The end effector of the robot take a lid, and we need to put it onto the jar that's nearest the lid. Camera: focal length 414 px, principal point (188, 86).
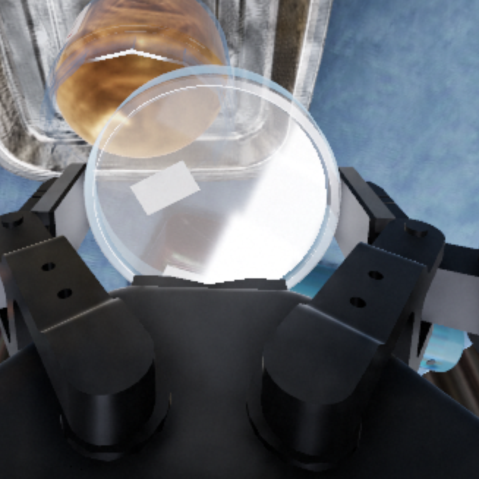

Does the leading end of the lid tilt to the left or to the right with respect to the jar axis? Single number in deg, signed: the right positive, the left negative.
5.1

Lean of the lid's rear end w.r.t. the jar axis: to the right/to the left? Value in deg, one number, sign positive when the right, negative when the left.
-5.1

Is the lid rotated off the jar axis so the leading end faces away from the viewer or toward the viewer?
Away

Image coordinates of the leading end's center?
(210, 180)

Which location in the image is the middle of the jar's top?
(137, 132)

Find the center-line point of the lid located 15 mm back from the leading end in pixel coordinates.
(210, 201)

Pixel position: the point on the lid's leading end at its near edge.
(222, 65)

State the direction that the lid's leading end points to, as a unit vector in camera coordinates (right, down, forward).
[0.06, -0.21, 0.97]

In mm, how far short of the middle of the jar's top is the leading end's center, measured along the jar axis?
26.7 mm

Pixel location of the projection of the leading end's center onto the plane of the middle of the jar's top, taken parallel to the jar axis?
(207, 132)

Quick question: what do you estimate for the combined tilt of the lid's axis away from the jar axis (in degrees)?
21.4°
